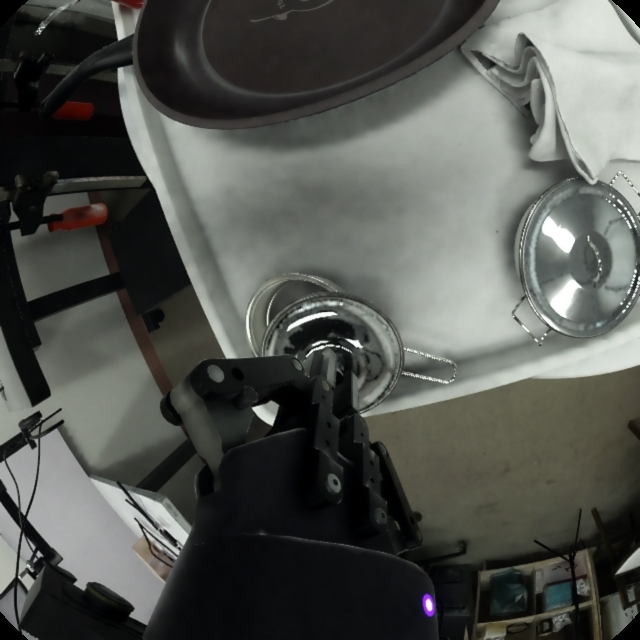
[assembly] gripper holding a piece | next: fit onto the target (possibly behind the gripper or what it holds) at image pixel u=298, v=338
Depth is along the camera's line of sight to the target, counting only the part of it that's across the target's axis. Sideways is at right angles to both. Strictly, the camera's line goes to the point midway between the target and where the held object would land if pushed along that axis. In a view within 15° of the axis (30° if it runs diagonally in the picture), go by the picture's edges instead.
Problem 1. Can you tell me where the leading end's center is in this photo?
(331, 361)

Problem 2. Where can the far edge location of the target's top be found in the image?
(268, 375)

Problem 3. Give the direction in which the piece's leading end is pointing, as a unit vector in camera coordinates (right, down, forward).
[0.08, -0.37, 0.92]

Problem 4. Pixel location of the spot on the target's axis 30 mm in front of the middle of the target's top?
(280, 355)

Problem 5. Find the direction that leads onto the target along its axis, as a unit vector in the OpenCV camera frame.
[0.35, -0.33, 0.88]

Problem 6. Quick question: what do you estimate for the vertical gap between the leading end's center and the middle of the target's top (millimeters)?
23.2

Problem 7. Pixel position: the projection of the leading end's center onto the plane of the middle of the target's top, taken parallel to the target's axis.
(342, 347)

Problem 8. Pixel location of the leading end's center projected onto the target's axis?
(285, 350)
